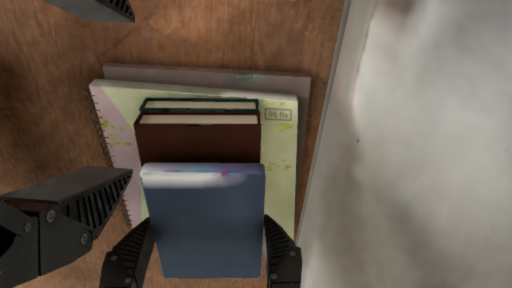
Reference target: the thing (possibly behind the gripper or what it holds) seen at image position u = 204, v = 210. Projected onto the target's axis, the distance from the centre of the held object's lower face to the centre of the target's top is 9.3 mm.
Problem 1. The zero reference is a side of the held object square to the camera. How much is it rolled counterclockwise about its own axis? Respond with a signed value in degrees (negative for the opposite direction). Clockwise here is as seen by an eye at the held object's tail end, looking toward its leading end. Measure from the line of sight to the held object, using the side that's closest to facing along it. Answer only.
+7.9
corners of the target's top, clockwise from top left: [132, 123], [262, 124], [257, 274], [161, 275]
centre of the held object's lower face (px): [209, 222]
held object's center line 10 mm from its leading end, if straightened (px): [208, 229]
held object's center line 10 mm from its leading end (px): [208, 230]
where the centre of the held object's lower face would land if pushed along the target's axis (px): [210, 215]
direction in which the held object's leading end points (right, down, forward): [-0.02, -0.58, 0.81]
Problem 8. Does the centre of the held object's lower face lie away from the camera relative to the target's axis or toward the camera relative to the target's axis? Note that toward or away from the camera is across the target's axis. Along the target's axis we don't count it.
away
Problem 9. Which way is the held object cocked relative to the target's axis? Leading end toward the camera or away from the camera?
toward
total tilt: 3.7 degrees
